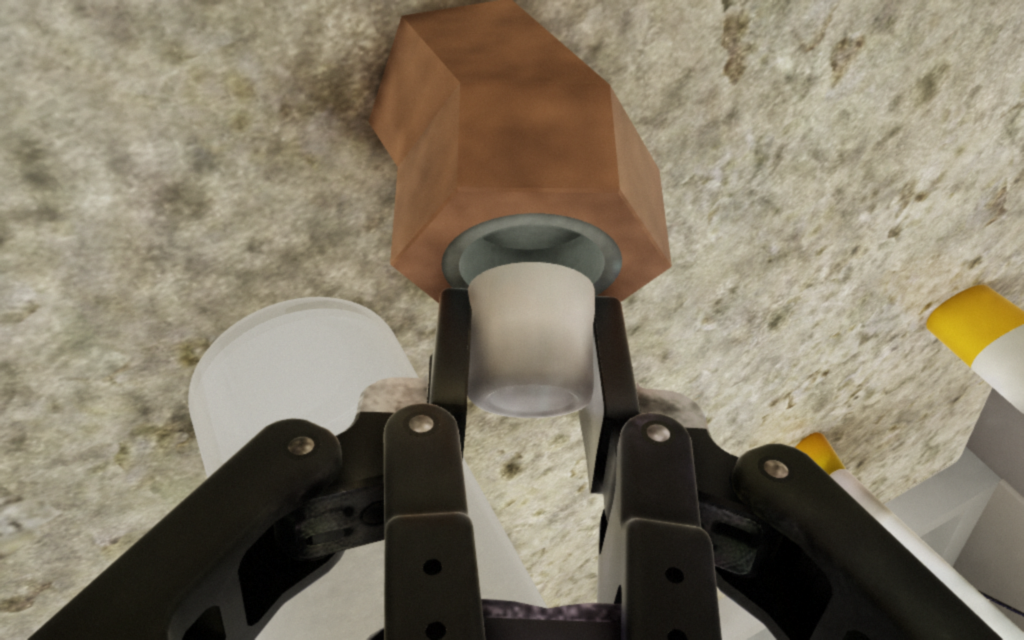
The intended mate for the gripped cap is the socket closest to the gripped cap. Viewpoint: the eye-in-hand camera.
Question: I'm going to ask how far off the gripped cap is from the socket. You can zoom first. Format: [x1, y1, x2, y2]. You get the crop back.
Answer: [370, 170, 650, 450]
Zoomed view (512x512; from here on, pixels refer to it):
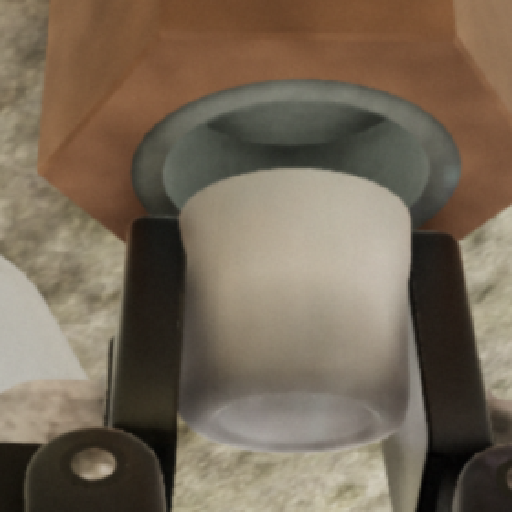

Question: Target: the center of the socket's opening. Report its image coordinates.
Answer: (295, 178)

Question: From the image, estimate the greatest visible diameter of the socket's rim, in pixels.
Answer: 266

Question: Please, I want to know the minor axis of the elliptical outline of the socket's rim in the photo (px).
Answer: 145

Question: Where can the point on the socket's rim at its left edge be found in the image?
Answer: (163, 181)

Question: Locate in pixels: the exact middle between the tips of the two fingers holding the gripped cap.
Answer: (289, 287)

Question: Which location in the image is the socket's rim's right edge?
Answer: (428, 174)

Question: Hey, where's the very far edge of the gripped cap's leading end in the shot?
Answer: (295, 269)

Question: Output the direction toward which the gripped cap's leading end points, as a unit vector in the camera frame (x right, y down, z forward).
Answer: [0.00, -0.91, 0.41]

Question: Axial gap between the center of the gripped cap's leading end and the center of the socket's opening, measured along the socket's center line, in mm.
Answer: 3 mm

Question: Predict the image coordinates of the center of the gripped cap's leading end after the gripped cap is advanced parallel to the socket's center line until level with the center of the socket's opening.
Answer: (293, 201)

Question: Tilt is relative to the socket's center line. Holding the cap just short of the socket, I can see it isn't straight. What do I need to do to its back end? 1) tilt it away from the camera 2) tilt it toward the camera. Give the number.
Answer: 2

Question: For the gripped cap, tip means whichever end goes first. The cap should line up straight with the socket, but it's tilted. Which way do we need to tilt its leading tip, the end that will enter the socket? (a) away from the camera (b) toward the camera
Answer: a

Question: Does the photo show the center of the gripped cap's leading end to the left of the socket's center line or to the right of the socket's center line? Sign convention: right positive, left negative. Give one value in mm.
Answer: 0

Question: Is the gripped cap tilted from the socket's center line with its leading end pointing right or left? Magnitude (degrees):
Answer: 1 degree right

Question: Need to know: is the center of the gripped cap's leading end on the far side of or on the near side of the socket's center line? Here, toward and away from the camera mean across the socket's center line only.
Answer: far side
